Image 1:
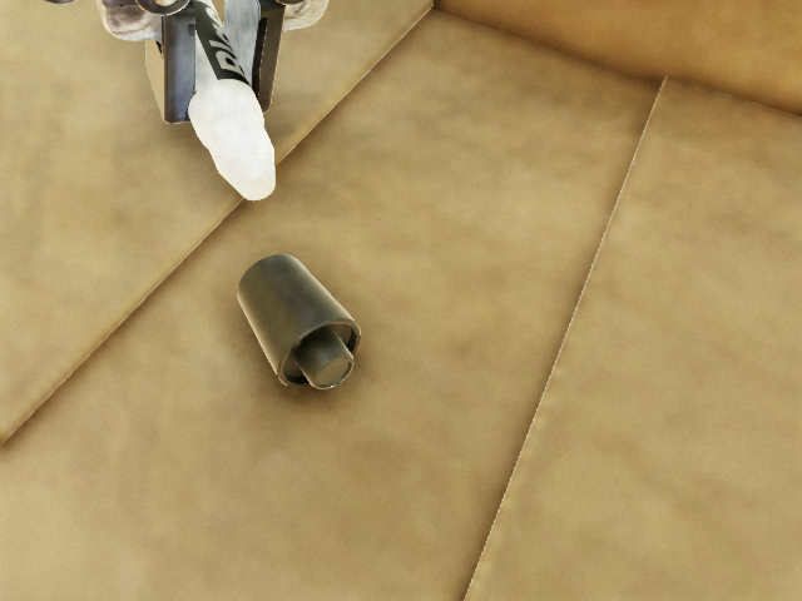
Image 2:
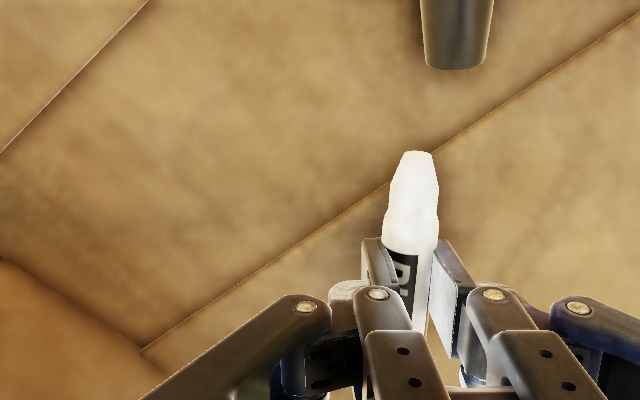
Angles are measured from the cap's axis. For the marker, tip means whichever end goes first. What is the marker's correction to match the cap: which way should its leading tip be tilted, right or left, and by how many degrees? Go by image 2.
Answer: Left, 5 degrees

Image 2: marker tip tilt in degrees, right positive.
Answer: 5

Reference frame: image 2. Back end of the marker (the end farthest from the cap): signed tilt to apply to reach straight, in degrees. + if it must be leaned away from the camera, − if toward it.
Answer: 10°

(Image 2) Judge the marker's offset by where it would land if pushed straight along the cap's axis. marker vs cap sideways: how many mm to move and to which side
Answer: 9.8 mm, right

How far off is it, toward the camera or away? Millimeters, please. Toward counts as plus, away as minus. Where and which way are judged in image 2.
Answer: +4.5 mm
